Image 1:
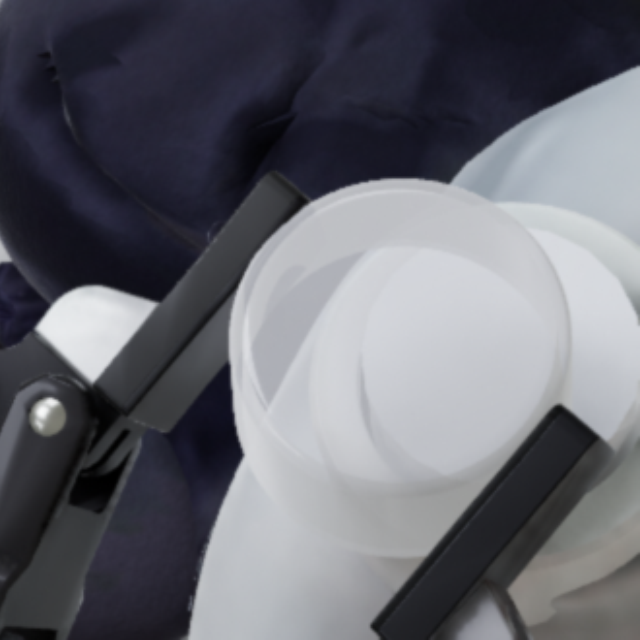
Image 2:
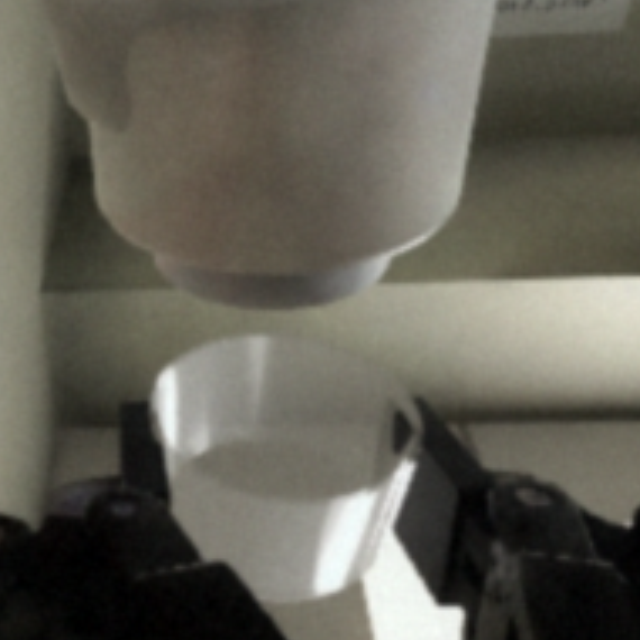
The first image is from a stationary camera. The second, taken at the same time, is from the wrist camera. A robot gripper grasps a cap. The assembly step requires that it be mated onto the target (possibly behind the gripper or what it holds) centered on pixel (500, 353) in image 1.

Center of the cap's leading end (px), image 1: (401, 395)
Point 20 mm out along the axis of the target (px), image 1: (492, 303)
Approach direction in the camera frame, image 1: [0.20, 0.38, 0.90]
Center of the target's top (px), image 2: (269, 249)
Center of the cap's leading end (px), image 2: (284, 408)
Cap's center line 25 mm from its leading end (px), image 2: (268, 510)
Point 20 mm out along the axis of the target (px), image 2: (265, 346)
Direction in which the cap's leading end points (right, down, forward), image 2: [0.00, -0.76, -0.65]
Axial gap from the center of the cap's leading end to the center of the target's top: 20.6 mm
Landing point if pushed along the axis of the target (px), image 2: (291, 304)
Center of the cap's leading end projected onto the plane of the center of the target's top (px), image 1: (413, 442)
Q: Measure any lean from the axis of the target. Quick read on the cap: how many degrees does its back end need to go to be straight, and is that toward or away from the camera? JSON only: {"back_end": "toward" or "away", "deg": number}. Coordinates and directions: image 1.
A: {"back_end": "away", "deg": 1.6}
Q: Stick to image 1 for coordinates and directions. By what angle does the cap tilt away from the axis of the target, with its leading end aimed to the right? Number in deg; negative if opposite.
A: -3.4
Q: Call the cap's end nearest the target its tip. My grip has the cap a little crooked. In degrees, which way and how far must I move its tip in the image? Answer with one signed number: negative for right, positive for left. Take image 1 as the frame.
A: -3.4°
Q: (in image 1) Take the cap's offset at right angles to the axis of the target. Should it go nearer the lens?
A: No
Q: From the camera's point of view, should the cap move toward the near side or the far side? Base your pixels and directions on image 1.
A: Toward the far side.
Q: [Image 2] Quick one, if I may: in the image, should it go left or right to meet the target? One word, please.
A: left
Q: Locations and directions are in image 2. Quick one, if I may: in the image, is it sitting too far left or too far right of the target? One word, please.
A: right
